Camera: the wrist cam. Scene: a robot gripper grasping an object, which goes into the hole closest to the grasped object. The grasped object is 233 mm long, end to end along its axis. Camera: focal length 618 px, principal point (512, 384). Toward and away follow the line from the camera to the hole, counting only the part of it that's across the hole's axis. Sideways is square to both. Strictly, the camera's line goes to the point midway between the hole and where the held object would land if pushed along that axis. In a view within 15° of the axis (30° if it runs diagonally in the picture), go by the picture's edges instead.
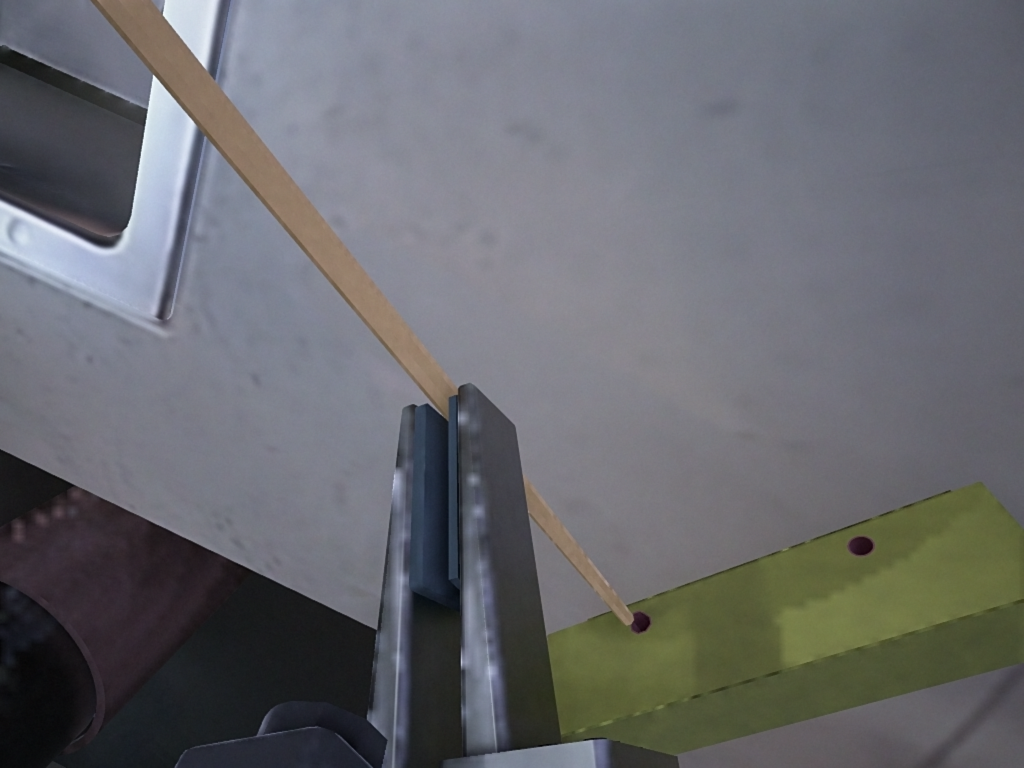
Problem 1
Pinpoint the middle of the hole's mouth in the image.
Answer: (640, 621)
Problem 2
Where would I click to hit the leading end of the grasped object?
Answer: (627, 617)
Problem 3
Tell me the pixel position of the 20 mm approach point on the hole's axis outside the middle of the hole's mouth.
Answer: (614, 589)
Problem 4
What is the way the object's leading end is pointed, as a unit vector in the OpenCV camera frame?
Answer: [0.47, 0.67, 0.58]
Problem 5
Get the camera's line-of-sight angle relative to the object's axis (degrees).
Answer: 32.4
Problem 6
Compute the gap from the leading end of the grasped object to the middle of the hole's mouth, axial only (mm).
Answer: 6
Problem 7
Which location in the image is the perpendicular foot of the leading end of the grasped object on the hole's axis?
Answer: (632, 611)
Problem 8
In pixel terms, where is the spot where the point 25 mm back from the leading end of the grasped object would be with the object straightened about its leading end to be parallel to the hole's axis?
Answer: (593, 575)
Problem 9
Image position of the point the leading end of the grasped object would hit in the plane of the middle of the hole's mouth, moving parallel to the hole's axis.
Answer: (635, 628)
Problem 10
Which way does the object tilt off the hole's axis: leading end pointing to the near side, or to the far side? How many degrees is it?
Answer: 8.9 deg to the far side
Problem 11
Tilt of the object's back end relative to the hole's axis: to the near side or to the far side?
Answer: near side
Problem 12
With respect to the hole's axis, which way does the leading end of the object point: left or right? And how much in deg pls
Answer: 0.0 deg
